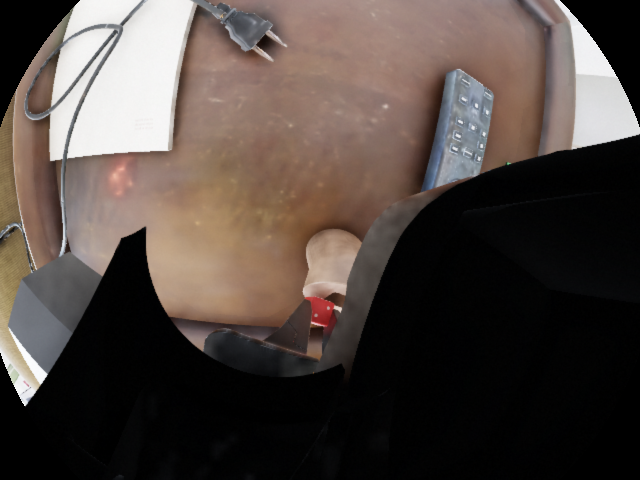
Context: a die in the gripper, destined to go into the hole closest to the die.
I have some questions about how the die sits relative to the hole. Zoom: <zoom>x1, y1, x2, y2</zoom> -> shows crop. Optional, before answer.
<zoom>240, 220, 380, 360</zoom>
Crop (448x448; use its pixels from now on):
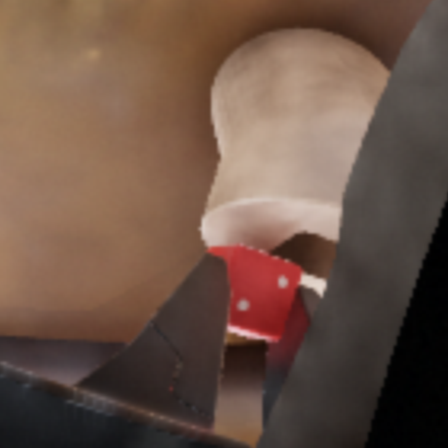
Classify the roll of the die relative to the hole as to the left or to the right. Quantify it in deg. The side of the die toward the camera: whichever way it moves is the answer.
right, 10°
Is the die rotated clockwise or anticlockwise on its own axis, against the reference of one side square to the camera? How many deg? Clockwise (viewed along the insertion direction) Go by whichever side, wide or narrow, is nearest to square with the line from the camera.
clockwise, 25°
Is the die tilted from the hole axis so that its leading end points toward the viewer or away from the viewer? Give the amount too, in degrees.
toward, 11°
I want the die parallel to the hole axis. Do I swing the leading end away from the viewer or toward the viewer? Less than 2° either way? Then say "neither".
away
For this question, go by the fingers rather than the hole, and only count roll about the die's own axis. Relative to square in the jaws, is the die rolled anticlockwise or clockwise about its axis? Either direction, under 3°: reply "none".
clockwise
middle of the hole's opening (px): (327, 261)
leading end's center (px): (255, 255)
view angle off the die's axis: 81°
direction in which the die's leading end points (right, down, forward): [0.27, -0.88, 0.40]
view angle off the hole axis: 69°
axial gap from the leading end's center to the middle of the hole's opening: 2 mm
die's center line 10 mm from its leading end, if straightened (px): (242, 306)
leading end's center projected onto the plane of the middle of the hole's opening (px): (258, 246)
